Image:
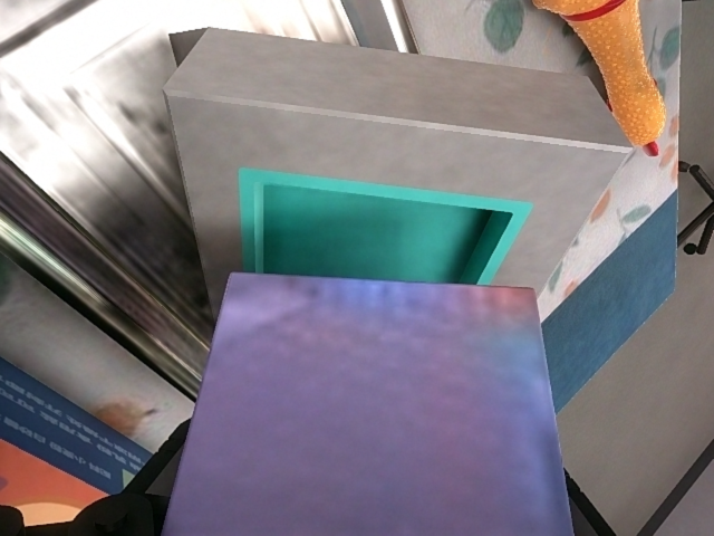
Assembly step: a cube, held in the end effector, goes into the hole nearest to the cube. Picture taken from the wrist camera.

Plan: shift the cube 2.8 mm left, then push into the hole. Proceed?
No. Tilt the cube's rear end 11° towards the camera, pivoting on its leading end. Roll it 5° clockwise, as seen from its rear end. Then make that move, and guide it straight in.
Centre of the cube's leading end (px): (369, 337)
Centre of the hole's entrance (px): (363, 282)
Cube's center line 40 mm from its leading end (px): (361, 492)
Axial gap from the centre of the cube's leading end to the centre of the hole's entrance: 21.3 mm
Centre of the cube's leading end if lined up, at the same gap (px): (359, 337)
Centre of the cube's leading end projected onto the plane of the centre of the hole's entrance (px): (372, 282)
